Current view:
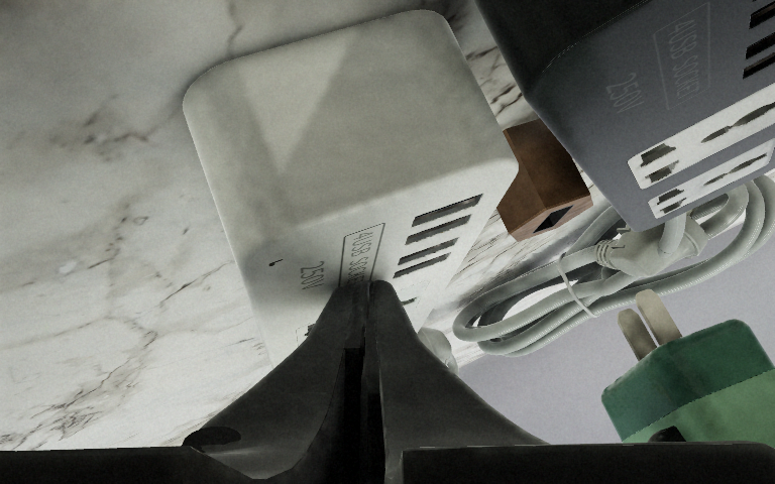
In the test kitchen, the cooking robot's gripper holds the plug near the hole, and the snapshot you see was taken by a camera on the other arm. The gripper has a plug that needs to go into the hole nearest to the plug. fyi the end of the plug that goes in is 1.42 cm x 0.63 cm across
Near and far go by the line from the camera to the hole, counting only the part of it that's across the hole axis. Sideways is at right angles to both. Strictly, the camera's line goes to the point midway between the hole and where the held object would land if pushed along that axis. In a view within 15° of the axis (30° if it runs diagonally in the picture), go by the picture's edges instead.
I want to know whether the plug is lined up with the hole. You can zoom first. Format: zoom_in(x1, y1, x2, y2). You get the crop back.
zoom_in(435, 130, 775, 470)
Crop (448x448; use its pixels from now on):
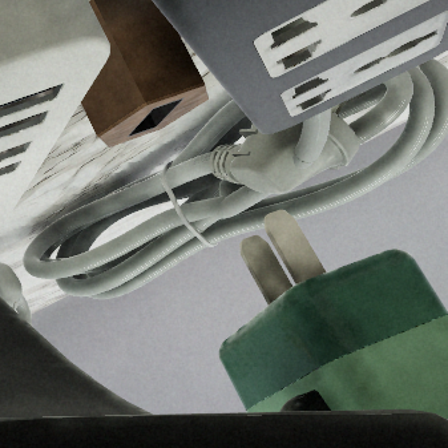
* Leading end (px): x=260, y=225
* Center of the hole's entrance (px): x=154, y=118
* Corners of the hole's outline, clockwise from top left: x=153, y=108, x=183, y=98, x=156, y=126, x=128, y=136
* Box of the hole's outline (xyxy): [128, 98, 183, 136]
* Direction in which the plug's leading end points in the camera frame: [-0.35, -0.84, 0.41]
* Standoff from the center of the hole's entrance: 28 mm
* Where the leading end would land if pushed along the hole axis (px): x=196, y=103
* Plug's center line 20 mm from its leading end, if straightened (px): x=309, y=319
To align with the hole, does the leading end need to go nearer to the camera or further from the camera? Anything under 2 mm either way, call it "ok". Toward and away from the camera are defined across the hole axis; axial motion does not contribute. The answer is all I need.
Nearer
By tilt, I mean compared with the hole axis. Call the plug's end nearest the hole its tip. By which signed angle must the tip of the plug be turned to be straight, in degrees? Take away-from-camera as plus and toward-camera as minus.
-8°
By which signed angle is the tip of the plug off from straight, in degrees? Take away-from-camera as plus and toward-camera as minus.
+8°
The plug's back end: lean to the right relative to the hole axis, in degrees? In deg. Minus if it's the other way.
2
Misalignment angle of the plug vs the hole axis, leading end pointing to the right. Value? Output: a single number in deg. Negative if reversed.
-2
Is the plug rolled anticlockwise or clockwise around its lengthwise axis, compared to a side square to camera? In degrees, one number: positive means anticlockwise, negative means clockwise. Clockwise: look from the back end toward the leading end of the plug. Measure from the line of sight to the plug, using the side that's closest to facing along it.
-31
